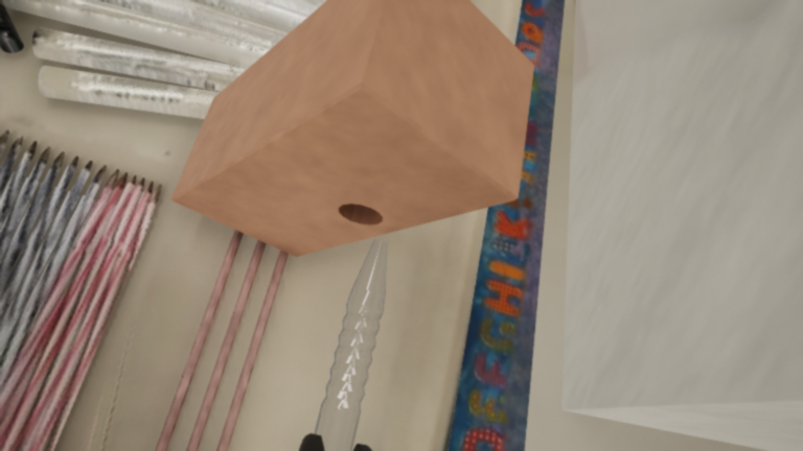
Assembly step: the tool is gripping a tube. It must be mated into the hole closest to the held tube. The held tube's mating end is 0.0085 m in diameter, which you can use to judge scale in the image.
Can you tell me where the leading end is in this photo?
(380, 241)
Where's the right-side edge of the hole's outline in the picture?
(382, 220)
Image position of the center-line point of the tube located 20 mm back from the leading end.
(363, 316)
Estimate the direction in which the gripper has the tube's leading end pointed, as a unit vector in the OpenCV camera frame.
[0.21, -0.93, 0.31]
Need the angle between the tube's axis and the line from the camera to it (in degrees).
74
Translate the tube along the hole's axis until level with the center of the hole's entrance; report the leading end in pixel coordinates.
(384, 225)
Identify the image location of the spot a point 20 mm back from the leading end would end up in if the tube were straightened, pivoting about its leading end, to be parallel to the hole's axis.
(363, 315)
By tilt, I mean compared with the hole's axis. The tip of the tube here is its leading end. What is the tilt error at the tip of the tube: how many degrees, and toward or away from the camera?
5° toward the camera
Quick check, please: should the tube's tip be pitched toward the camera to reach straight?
No
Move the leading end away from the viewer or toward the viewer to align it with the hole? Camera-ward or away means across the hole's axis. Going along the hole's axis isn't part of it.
toward
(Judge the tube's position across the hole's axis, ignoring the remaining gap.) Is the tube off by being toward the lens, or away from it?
Away from the lens, 2.9 mm.
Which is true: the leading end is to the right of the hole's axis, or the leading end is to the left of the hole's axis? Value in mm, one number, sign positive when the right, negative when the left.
+6.8
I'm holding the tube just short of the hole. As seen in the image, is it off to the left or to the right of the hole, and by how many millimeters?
To the right, 6.8 mm
